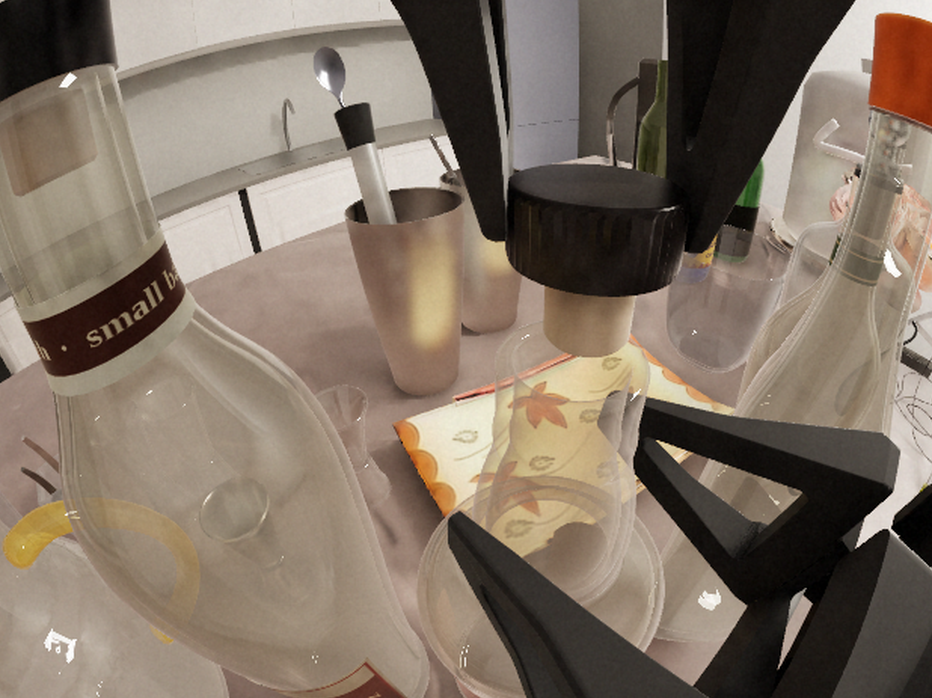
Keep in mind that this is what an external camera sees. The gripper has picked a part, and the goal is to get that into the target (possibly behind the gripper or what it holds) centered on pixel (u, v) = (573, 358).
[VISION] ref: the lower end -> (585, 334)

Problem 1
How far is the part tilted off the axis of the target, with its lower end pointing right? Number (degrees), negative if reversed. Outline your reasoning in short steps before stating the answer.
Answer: Lower end at (585, 334)
20 mm back along its center line: (595, 227)
If it were straight, that would be at (595, 227)
The difference has a component of 0.5 px left
At about 6.42 px/mm, that's 0.5 / 6.42 = 0.1 mm
Its rear end leans asin(0.1 / 20) = 0° that way
Answer: 0
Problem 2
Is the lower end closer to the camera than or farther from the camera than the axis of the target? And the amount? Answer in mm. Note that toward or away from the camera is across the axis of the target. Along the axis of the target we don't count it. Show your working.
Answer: Lower end at (585, 334), target at (573, 358)
Gap along the axis ≈ 6.9 mm
Pushed straight in, it lands at (582, 365)
Its miss has a component of 5.2 px closer to the camera
Scale that way ≈ 3.24 px/mm
Offset = 5.2 / 3.24 = 1.6 mm
Answer: Closer, 1.6 mm
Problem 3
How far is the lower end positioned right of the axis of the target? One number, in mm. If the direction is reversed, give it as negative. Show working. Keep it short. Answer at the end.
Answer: Lower end at (585, 334), target at (573, 358)
Gap along the axis ≈ 6.9 mm
Pushed straight in, it lands at (582, 365)
Its miss has a component of 9.3 px right
Scale that way ≈ 5.3 px/mm
Offset = 9.3 / 5.3 = 1.8 mm
Answer: 1.8
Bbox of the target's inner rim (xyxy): [513, 325, 633, 400]
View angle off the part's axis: 57°
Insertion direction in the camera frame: [0.05, 0.79, 0.61]
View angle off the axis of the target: 53°
